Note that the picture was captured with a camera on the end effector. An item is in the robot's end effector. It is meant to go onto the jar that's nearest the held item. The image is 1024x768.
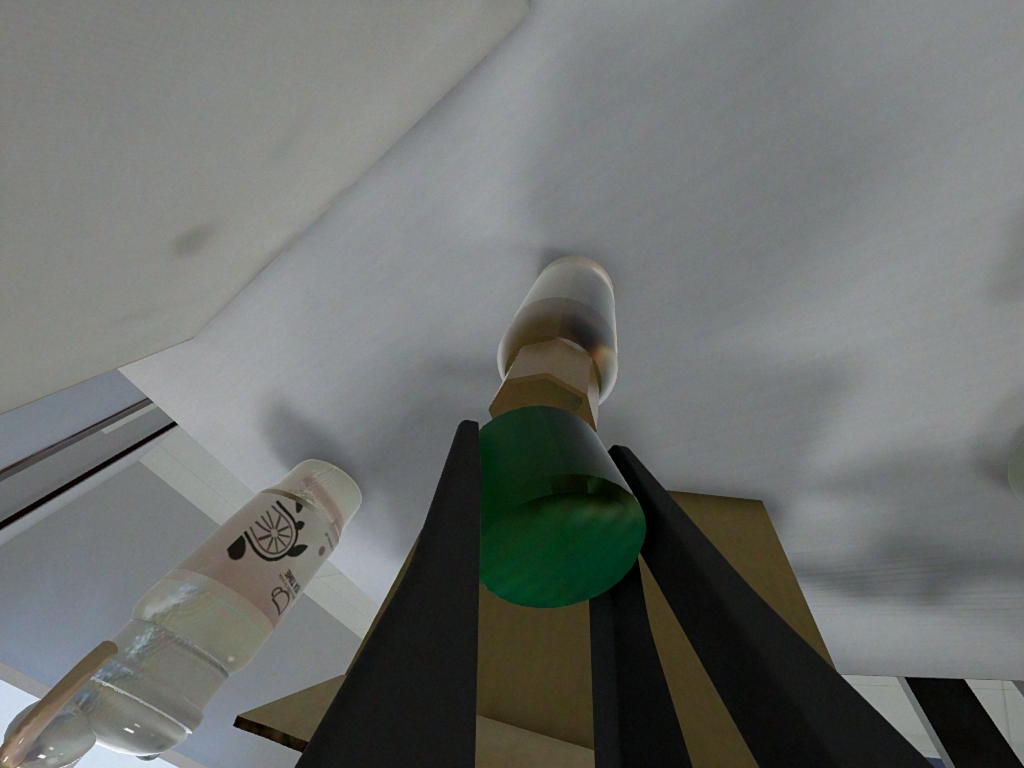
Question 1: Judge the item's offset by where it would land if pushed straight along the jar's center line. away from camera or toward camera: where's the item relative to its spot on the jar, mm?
away from camera, 4.4 mm
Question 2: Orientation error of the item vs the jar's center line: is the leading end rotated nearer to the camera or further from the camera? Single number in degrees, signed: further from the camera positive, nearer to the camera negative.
10
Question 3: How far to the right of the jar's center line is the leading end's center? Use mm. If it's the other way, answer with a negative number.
1.4
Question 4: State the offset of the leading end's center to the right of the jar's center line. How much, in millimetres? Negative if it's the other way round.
1.4
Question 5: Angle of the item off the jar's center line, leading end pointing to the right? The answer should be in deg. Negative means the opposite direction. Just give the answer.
-20
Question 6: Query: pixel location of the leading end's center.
[534, 466]
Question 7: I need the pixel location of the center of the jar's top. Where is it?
[540, 420]
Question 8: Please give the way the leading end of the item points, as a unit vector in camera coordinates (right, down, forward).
[-0.12, -0.44, 0.89]
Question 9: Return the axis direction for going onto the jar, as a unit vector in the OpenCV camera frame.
[0.24, -0.51, 0.82]
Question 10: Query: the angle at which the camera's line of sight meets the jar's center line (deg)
39 deg
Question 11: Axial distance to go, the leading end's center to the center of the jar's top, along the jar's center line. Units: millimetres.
11.0 mm
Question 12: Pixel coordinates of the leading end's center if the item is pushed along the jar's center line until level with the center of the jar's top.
[542, 435]
